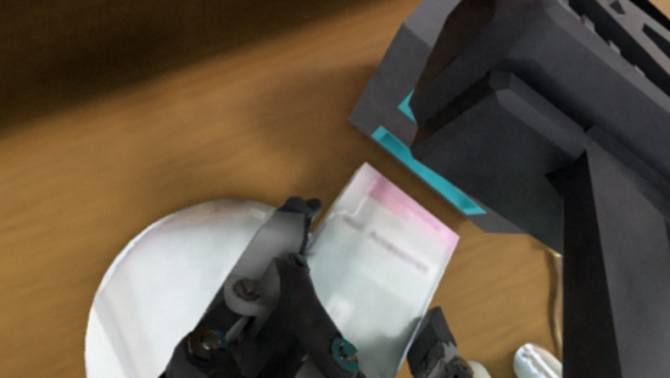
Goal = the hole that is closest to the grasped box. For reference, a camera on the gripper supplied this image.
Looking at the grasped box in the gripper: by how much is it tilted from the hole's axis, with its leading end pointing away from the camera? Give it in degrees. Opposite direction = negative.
6
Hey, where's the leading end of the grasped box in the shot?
(406, 202)
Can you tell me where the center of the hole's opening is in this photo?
(426, 172)
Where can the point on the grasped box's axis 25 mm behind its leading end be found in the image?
(385, 237)
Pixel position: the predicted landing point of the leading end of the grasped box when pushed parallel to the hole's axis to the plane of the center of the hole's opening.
(425, 173)
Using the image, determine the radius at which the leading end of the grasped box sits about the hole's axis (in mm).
2
